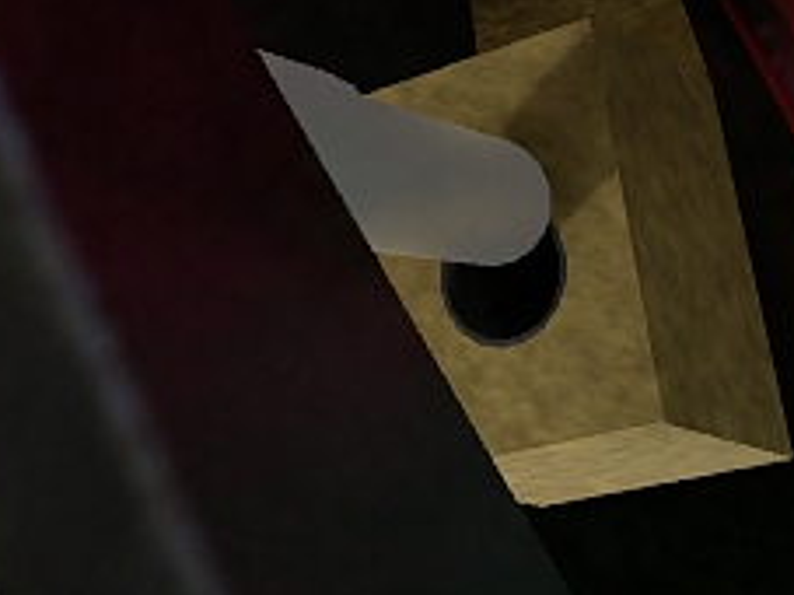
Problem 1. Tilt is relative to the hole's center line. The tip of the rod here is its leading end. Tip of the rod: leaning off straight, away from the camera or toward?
Away
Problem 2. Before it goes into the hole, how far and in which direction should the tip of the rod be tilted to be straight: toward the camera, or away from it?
15° toward the camera
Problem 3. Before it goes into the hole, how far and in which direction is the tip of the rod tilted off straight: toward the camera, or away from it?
15° away from the camera
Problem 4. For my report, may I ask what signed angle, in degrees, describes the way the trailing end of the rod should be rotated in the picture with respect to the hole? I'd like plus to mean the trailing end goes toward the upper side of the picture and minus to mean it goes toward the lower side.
+4°
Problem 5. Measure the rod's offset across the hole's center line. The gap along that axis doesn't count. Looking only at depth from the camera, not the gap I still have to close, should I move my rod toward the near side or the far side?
Toward the near side.
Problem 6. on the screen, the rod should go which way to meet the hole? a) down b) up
a
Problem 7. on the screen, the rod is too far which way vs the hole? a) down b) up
b
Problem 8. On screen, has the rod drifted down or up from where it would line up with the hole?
Up
